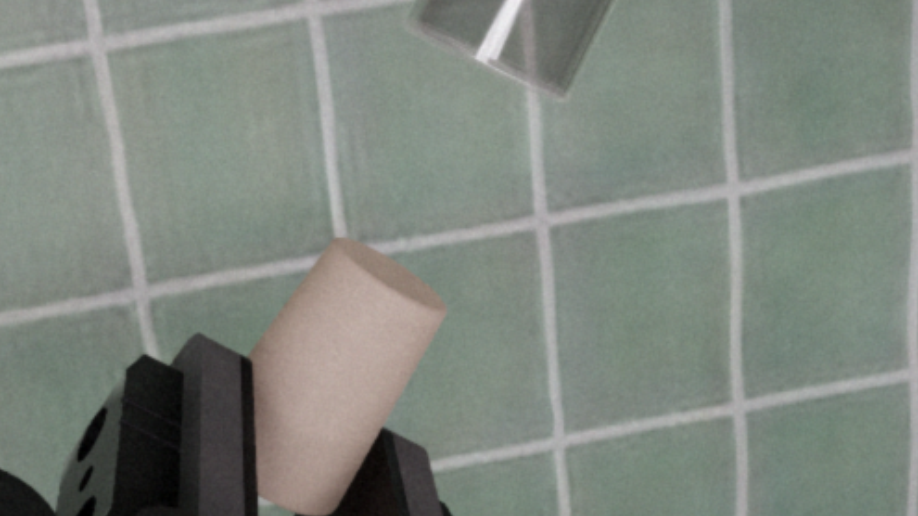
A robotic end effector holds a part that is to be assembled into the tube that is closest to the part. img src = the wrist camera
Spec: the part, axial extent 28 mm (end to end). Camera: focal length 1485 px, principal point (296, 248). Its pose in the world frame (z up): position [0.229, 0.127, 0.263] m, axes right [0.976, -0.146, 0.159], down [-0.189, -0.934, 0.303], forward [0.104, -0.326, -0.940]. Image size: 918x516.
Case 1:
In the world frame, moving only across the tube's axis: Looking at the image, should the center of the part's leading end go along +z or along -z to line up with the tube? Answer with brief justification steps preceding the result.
Move right ≈ -0.8 mm, along [0.79, -0.52, 0.33]
Move to the far side ≈ -4.4 mm, along [0.27, -0.19, -0.94]
z: -0.8 × 0.33 + -4.4 × -0.94 = 3.9 mm
Answer: +z
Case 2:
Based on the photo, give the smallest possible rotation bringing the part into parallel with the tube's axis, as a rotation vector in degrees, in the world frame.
[-2, 2, 7]
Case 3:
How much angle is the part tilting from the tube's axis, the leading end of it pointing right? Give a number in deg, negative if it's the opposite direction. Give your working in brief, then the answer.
Leading end at (391, 272)
20 mm back along its center line: (300, 414)
If it were straight, that would be at (318, 425)
The difference has a component of 21.1 px left
At about 8.62 px/mm, that's 21.1 / 8.62 = 2.4 mm
Its rear end leans asin(2.4 / 20) = 7° that way, so its leading end points right
Answer: 7
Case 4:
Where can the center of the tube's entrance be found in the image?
(483, 65)
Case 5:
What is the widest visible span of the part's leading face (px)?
137
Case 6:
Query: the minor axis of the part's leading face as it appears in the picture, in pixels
27
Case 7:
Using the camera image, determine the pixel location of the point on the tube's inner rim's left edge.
(410, 30)
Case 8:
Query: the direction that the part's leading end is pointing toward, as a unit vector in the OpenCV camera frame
[0.52, -0.83, -0.21]
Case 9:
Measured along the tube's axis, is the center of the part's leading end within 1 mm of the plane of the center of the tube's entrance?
no
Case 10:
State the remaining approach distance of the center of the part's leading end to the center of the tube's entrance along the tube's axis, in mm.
25.5 mm
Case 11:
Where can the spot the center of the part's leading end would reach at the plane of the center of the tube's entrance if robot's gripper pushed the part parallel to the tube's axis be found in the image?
(490, 66)
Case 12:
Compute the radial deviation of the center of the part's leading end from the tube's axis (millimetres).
4.5
